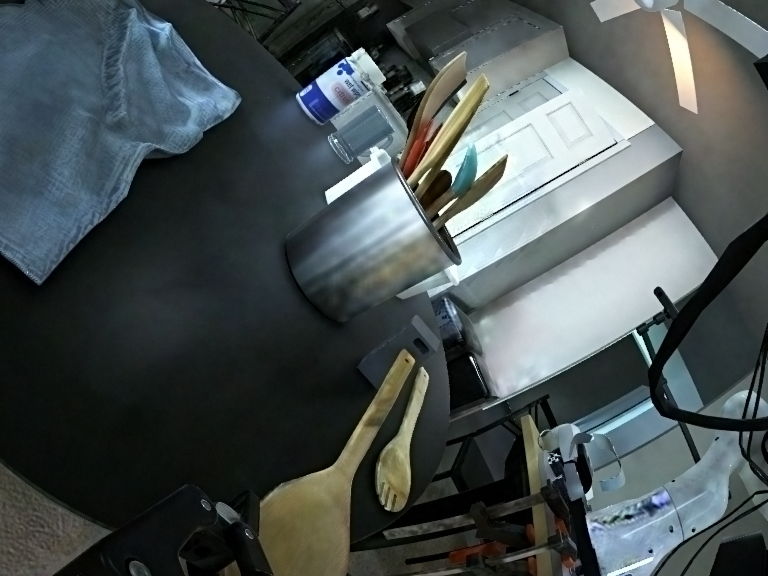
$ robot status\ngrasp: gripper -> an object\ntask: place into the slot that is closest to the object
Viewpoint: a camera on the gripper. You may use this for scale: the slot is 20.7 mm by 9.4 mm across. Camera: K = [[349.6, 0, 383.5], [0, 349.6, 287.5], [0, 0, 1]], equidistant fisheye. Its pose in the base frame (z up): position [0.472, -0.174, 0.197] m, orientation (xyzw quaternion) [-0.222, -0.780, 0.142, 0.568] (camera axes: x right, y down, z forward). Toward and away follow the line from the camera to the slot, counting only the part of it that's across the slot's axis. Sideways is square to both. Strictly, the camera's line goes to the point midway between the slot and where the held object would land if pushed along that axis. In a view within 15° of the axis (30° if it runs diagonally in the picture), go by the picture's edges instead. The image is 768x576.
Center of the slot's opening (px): [421, 346]
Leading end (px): [408, 355]
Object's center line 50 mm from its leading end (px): [398, 374]
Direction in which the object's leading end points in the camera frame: [0.25, -0.18, 0.95]
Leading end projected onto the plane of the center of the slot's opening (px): [410, 351]
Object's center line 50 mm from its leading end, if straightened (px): [398, 375]

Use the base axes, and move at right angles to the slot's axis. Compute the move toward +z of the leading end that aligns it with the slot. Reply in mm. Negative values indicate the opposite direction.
+13

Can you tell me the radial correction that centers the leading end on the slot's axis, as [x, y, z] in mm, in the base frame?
[0.0, 0.1, 13.5]

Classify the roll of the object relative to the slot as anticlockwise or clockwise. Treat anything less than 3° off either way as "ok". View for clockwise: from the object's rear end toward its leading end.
ok

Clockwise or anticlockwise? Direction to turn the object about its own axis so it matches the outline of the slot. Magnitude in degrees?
0°

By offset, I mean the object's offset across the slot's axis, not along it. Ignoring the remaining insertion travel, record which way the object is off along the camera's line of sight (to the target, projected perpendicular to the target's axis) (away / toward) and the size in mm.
Away, 11 mm

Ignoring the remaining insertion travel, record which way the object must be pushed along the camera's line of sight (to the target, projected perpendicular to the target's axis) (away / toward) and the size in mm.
Toward, 11 mm
